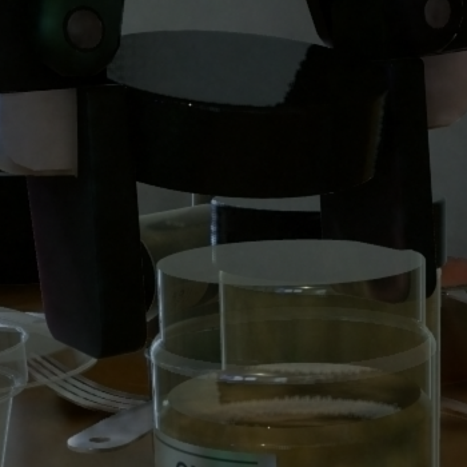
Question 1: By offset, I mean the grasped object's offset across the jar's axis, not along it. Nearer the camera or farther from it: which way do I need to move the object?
Nearer the camera.

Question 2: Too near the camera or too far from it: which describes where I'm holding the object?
Too far from it.

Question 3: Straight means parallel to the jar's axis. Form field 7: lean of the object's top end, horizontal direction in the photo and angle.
Right, 5.3°

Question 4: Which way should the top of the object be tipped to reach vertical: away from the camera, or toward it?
away

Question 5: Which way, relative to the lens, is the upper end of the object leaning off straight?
Toward the lens

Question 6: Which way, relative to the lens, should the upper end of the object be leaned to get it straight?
Away from the lens

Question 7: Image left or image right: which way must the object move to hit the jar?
Image right

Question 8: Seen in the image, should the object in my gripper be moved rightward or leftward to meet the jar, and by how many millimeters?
Rightward, 9 mm

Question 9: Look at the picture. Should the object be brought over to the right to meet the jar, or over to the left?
right
